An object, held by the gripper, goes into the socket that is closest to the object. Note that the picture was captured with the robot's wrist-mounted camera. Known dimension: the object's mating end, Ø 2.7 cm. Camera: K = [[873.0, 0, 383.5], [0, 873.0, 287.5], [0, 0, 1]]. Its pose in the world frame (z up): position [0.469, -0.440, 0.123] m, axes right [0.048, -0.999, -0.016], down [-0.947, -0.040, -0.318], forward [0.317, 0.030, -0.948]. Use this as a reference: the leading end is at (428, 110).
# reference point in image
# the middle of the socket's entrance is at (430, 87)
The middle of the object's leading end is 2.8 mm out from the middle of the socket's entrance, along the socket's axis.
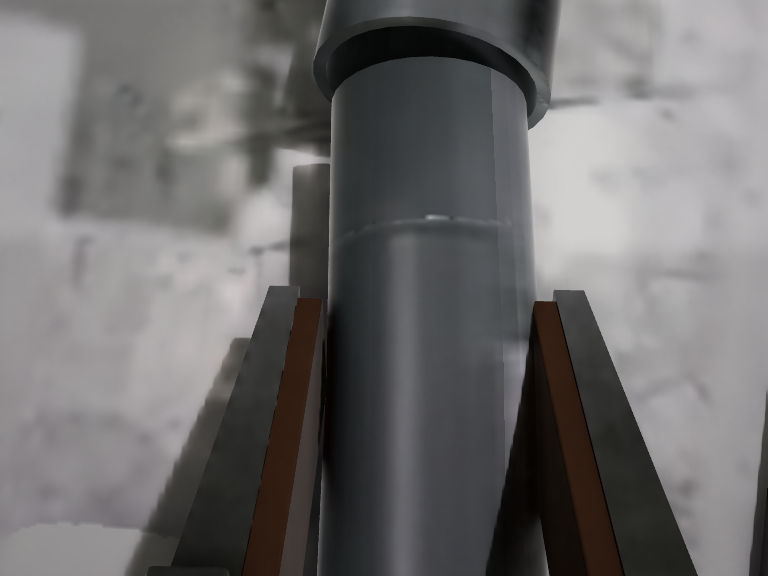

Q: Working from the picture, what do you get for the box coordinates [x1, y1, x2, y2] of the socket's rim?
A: [328, 23, 537, 138]
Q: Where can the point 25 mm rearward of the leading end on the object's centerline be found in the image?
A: (426, 281)
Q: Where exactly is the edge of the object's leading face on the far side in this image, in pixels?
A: (421, 154)
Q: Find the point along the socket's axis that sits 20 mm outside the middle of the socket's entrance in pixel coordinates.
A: (407, 220)
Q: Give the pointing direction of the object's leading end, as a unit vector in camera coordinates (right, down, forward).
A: [0.03, -0.95, 0.31]
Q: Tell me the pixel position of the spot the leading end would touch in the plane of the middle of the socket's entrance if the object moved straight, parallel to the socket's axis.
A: (431, 92)
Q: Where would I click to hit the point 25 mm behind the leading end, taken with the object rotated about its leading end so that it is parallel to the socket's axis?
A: (399, 279)
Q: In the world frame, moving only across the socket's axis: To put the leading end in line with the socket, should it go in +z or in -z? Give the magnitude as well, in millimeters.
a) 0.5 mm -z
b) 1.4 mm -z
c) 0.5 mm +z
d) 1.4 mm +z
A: d
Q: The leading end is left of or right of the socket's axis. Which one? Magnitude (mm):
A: 0.3 mm right
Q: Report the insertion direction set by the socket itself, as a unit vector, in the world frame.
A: [0.99, -0.12, 0.02]
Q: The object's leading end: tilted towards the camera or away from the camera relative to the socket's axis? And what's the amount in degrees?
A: 1° away
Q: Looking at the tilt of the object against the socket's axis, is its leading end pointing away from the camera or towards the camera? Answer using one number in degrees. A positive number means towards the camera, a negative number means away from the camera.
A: -1
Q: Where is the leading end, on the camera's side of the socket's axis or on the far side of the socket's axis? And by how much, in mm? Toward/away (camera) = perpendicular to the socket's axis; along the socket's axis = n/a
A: 1.4 mm to the far side
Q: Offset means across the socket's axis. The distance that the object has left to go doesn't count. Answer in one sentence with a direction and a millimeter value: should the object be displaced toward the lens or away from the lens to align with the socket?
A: It should be displaced 1.4 mm toward the lens.
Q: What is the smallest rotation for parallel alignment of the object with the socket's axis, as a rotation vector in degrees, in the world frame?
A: [0, 0, -8]
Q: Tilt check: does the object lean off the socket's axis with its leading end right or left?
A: left
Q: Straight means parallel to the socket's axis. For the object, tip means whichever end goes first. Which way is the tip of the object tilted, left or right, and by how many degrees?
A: Left, 8 degrees
